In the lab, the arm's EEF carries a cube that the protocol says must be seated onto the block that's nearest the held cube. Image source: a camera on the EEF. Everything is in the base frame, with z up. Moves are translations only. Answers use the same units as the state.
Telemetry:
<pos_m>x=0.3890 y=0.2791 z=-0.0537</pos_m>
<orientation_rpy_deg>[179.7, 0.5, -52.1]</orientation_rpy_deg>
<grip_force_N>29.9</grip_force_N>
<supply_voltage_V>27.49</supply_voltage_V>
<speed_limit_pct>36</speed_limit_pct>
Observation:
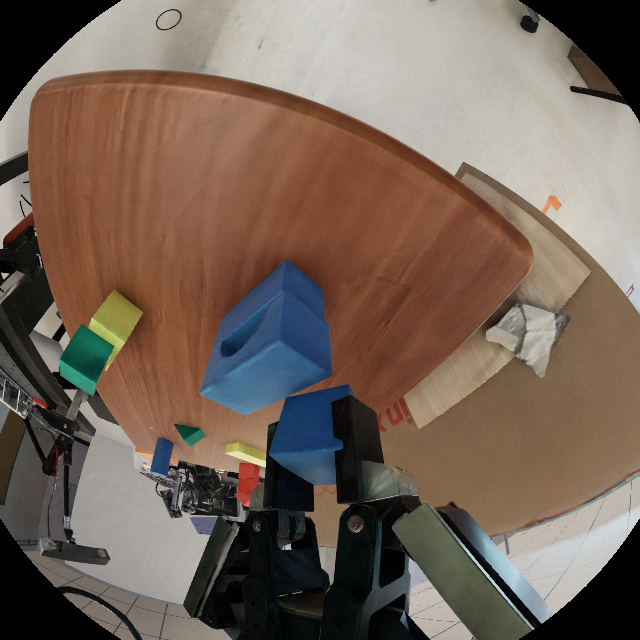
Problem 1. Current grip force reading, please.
29.9 N
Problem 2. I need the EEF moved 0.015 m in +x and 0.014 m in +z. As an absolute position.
x=0.4040 y=0.2791 z=-0.0397
